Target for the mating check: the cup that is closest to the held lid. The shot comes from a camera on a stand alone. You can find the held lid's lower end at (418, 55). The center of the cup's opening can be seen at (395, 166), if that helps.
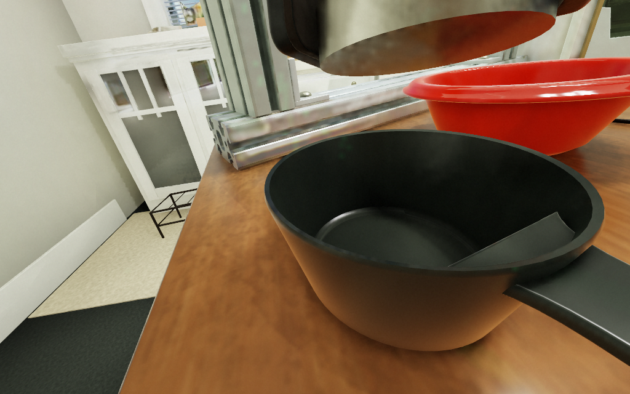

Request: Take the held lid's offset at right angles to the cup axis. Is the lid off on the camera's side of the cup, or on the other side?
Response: the camera's side
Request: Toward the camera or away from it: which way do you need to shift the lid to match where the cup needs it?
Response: Away
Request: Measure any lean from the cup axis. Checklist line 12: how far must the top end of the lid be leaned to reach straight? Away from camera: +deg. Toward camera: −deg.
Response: -12.1°
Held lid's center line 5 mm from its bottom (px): (419, 25)
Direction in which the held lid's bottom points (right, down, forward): [0.10, 0.95, 0.28]
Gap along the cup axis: 30.2 mm
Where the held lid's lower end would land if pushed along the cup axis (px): (409, 193)
